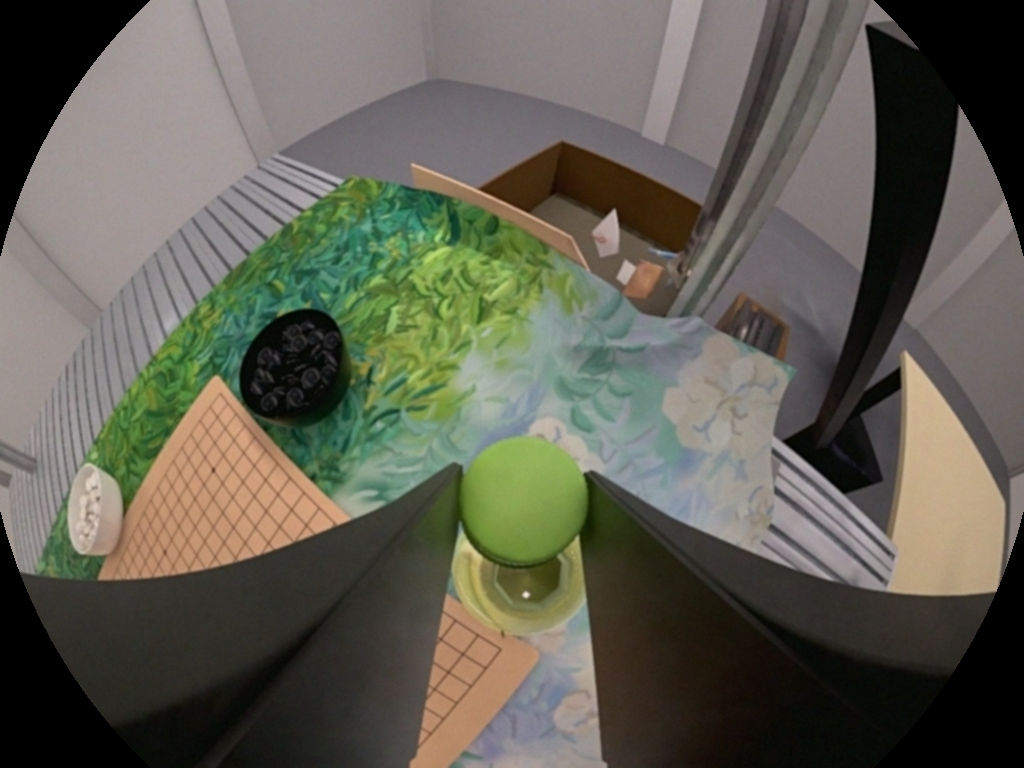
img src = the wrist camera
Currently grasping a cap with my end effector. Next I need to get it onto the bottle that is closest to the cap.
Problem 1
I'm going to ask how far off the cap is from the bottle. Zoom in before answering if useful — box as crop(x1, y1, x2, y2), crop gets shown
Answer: crop(370, 390, 680, 700)
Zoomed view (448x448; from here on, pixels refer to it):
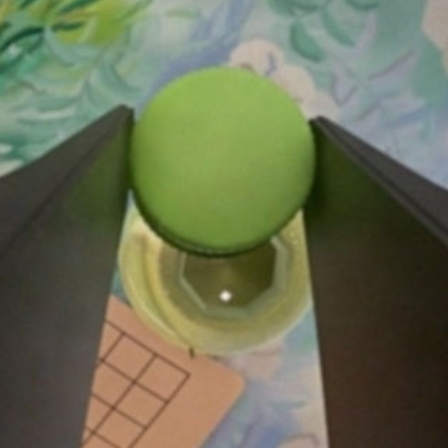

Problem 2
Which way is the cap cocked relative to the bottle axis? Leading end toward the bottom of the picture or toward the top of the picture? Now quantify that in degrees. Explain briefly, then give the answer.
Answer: Leading end at x=216, y=172
10 mm back along its center line: x=220, y=165
If it were straight, that would be at x=218, y=165
The difference has a component of 0.7 px toward the top of the picture
At about 5.74 px/mm, that's 0.7 / 5.74 = 0.1 mm
Its back end leans asin(0.1 / 10) = 1° that way, so its leading end points toward the bottom of the picture
Answer: 1° down

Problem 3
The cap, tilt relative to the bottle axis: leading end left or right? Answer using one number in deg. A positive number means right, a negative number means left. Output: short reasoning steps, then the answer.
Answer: Leading end at x=216, y=172
10 mm back along its center line: x=220, y=165
If it were straight, that would be at x=218, y=165
The difference has a component of 1.4 px right
At about 5.89 px/mm, that's 1.4 / 5.89 = 0.2 mm
Its back end leans asin(0.2 / 10) = 1° that way, so its leading end points left
Answer: -1

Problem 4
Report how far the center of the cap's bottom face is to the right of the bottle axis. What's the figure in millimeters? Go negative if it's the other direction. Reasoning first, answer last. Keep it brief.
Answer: Leading end at x=216, y=172, bottle at x=234, y=267
Gap along the axis ≈ 16.5 mm
Pushed straight on, it lands at x=213, y=180
Its miss has a component of 20.2 px left
Scale that way ≈ 4.65 px/mm
Offset = 20.2 / 4.65 = 4.3 mm
Answer: -4.3

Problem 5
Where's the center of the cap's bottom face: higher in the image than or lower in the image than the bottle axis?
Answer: Higher

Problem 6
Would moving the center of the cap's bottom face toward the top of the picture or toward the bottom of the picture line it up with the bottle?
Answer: Down

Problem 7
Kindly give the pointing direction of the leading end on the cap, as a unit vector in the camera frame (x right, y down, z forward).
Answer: [-0.04, 0.45, 0.89]

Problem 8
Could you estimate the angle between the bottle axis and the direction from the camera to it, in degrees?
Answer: 6

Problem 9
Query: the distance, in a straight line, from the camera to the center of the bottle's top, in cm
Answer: 11.7 cm

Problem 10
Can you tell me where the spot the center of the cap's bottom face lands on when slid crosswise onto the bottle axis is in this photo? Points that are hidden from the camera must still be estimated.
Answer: x=240, y=273
